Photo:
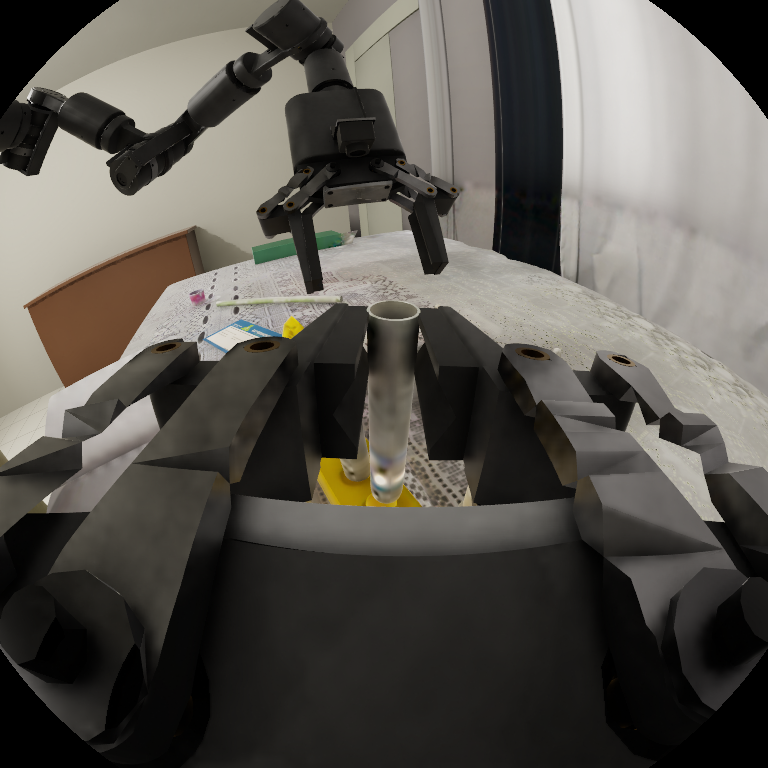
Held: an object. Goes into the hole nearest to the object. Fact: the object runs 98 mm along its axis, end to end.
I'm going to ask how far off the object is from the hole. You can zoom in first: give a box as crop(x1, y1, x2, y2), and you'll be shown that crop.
crop(330, 400, 470, 540)
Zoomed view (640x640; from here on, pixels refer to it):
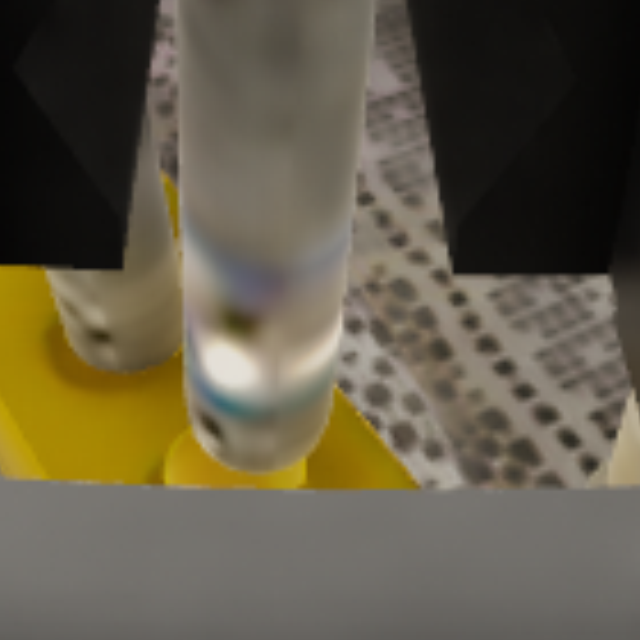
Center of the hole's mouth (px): (234, 468)
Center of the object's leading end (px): (257, 432)
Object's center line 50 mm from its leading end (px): (271, 106)
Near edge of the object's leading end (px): (264, 481)
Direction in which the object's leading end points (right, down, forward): [-0.02, 0.81, 0.59]
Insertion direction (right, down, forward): [0.07, 0.81, 0.59]
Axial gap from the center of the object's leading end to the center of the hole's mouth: 12 mm
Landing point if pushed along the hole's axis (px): (263, 486)
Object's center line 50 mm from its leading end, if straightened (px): (222, 109)
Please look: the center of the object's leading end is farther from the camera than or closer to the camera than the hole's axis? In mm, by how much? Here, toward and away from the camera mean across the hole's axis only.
Closer, 3 mm
